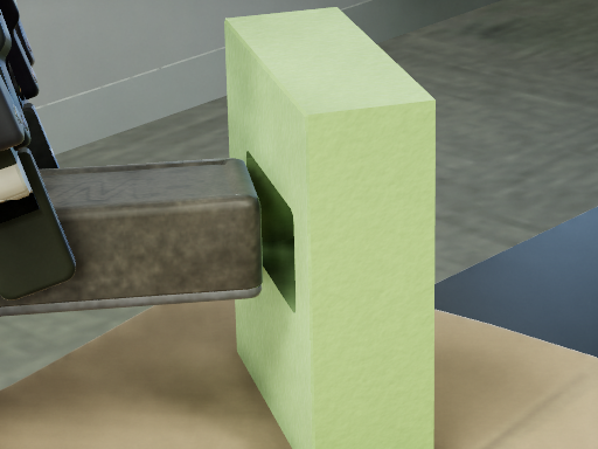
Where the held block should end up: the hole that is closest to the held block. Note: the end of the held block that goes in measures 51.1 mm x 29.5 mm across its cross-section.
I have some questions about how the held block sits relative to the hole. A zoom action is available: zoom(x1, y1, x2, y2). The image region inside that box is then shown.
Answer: zoom(0, 80, 340, 420)
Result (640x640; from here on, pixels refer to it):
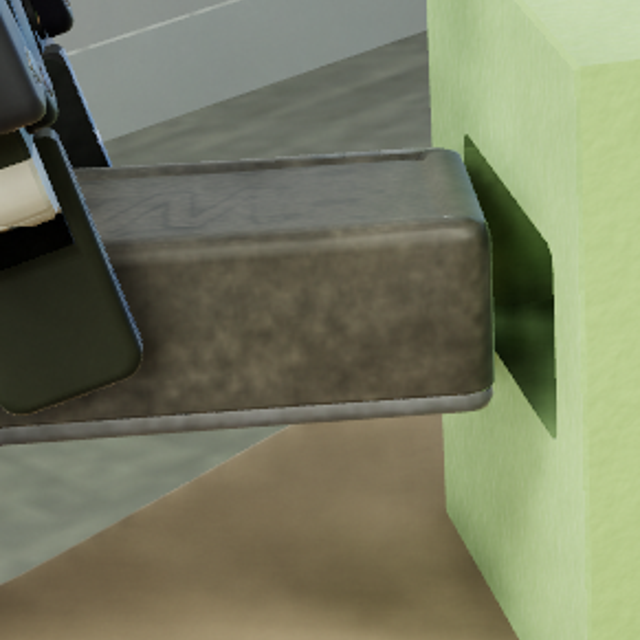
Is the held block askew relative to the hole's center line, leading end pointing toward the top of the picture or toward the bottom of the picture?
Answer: down
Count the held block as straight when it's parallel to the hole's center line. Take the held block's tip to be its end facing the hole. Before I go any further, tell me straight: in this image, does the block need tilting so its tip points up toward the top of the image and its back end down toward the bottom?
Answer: Yes
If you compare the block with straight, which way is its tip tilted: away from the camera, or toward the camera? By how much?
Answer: Toward the camera, 8 degrees
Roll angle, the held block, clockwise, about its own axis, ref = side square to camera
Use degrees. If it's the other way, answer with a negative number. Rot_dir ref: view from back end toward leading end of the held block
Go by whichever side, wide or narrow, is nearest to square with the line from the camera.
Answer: 16
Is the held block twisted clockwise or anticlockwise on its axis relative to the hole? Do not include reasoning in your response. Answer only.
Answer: anticlockwise
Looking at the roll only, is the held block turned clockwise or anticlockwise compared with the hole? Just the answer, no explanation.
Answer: anticlockwise
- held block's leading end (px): (481, 273)
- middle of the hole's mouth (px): (508, 282)
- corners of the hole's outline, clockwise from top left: (462, 128), (552, 250), (557, 446), (469, 311)
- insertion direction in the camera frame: [0.96, -0.12, 0.24]
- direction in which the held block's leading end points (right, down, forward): [0.99, -0.06, 0.10]
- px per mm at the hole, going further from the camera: 1.5
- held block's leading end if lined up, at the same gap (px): (482, 285)
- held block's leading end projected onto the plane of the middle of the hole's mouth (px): (507, 270)
